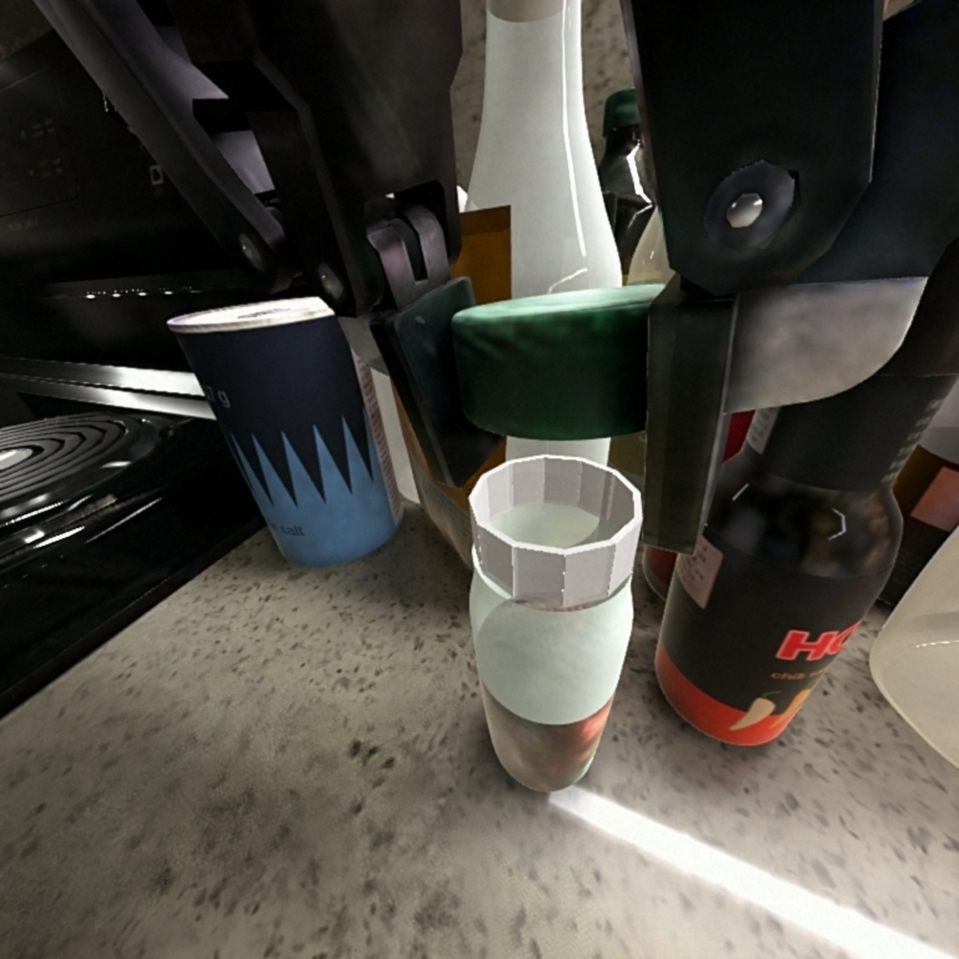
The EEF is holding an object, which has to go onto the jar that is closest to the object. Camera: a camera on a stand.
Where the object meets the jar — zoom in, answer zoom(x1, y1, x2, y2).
zoom(350, 200, 820, 670)
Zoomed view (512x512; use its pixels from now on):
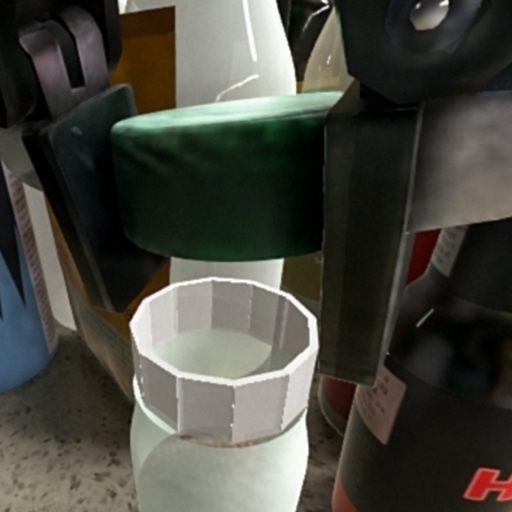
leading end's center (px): [239, 216]
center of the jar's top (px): [220, 321]
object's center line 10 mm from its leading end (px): [239, 157]
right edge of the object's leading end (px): [370, 208]
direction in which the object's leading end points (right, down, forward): [0.12, 0.87, 0.48]
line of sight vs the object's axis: 72.2°
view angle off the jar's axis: 55.4°
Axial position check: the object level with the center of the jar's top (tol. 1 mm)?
no
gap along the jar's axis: 20.2 mm
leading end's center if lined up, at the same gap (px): [224, 223]
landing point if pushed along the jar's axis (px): [233, 311]
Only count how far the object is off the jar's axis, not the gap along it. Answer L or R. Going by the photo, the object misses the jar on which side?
R
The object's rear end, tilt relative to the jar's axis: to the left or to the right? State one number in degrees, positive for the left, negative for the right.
3.5
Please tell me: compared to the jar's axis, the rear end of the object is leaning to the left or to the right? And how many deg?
3.5° left
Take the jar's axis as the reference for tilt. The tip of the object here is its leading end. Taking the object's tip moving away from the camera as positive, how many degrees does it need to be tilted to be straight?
2.3°
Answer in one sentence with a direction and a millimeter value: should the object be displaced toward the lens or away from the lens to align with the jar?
It should be displaced 3.7 mm toward the lens.
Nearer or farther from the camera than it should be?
farther
